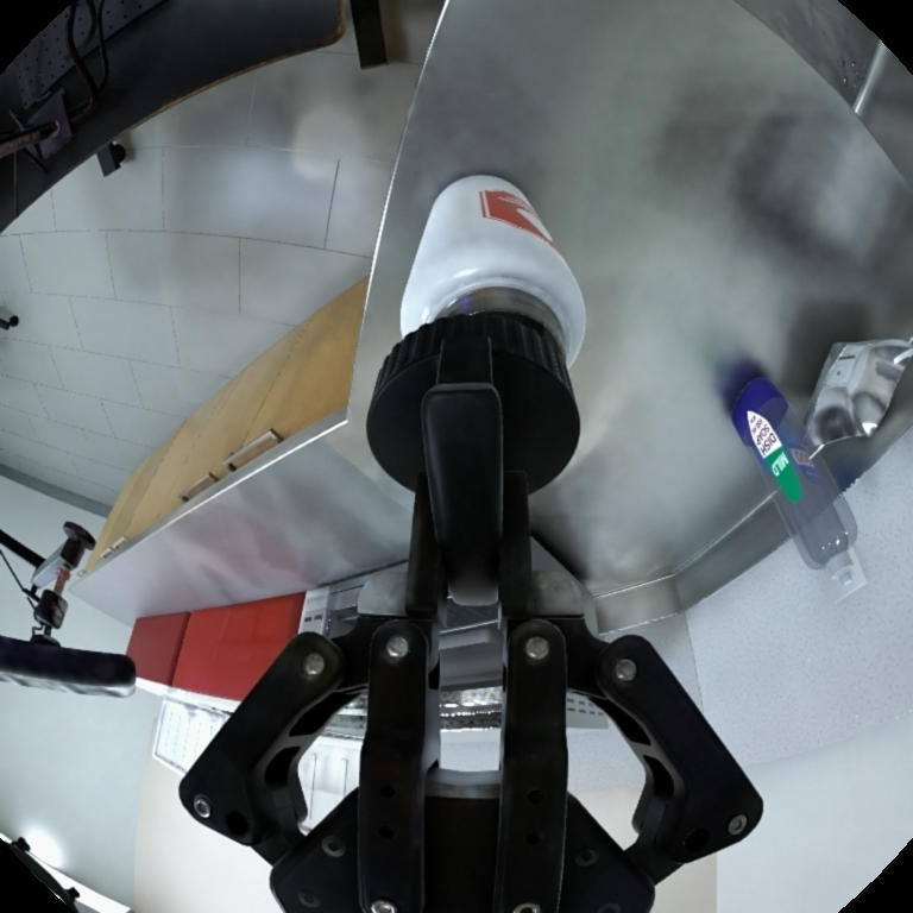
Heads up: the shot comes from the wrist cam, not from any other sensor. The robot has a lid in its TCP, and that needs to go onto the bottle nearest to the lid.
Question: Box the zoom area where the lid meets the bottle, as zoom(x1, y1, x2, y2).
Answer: zoom(150, 180, 610, 640)
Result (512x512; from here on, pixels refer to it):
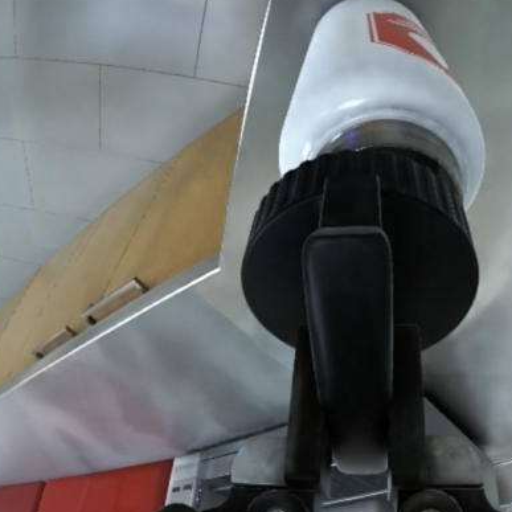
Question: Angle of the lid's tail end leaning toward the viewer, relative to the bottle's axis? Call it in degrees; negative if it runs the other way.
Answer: +1.2
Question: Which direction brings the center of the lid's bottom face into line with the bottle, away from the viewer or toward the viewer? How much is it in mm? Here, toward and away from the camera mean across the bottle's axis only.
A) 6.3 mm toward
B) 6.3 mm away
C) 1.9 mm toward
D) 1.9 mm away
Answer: B
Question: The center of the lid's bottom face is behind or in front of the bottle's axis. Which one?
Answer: in front
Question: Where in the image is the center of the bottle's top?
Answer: (387, 212)
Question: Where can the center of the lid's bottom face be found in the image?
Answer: (360, 246)
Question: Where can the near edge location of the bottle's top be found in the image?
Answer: (384, 142)
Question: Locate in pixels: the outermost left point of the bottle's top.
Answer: (309, 216)
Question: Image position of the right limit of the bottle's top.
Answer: (464, 209)
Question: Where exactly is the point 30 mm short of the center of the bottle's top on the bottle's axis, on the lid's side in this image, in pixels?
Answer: (392, 266)
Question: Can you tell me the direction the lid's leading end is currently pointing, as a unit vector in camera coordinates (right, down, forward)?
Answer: [0.03, -0.72, 0.69]
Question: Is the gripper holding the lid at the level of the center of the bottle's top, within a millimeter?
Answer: no
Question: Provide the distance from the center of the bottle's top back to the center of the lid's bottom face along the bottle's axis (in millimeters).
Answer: 26.6 mm
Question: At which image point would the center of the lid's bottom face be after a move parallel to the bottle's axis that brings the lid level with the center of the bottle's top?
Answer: (359, 199)
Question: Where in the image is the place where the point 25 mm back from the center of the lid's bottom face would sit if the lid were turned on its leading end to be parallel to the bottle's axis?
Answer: (360, 304)
